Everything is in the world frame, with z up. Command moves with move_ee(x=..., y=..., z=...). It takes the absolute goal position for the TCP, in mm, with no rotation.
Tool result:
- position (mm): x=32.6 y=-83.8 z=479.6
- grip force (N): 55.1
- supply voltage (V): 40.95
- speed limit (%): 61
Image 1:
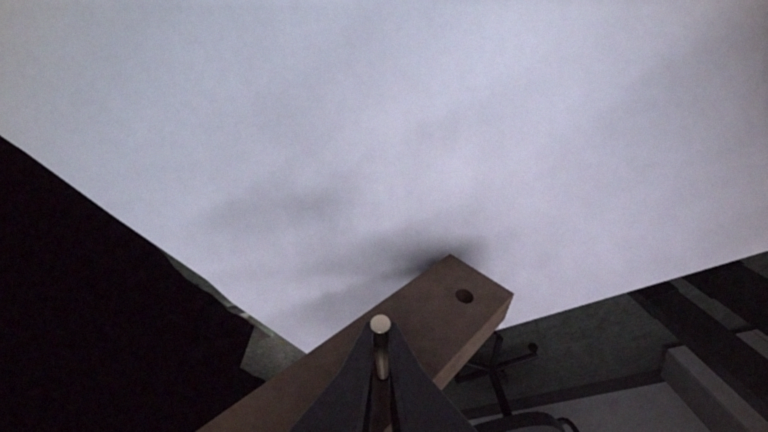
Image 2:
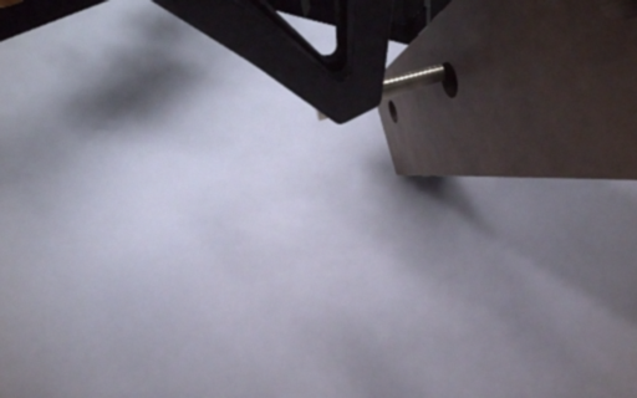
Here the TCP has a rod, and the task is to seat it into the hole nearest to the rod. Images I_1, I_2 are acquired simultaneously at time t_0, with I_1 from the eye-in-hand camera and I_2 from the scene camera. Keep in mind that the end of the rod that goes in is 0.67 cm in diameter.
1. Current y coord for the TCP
-83.8
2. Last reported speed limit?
61%
